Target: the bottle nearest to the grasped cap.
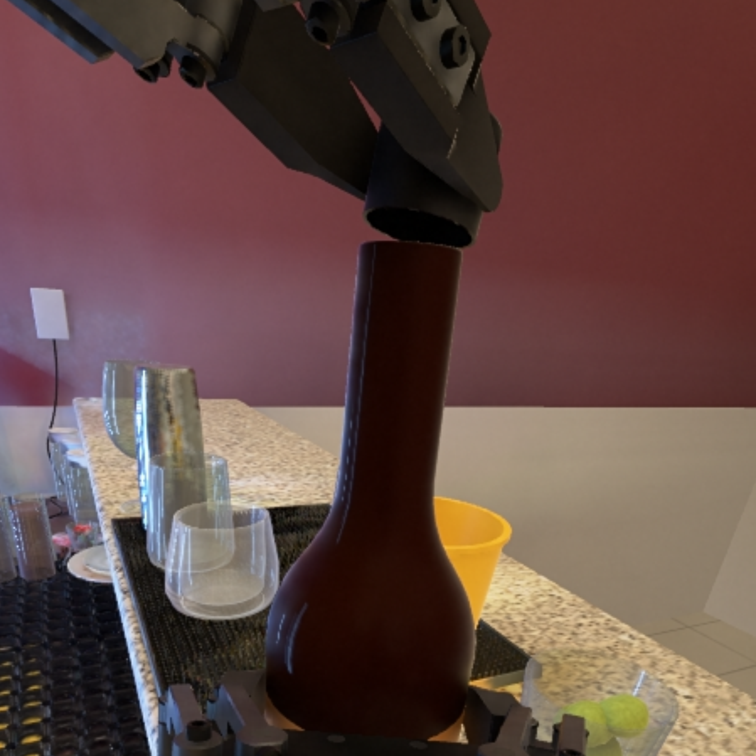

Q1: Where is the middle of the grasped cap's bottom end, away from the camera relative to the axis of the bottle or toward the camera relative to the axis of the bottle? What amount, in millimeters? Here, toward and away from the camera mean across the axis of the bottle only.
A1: Hard to tell from this view: probably between 6.0 mm toward and 12.0 mm away. A closer look or another angle would help.

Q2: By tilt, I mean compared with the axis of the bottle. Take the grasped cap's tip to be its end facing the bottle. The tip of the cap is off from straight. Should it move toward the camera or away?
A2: away

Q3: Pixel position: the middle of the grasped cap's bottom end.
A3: [418, 229]

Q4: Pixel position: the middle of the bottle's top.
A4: [410, 247]

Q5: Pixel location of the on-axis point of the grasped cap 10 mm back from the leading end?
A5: [428, 186]

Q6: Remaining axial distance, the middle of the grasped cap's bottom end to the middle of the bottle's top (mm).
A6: 4.2 mm

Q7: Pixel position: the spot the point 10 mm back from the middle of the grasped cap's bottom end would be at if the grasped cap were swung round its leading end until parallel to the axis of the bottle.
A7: [423, 183]

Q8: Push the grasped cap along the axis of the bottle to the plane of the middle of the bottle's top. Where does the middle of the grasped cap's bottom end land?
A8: [416, 248]
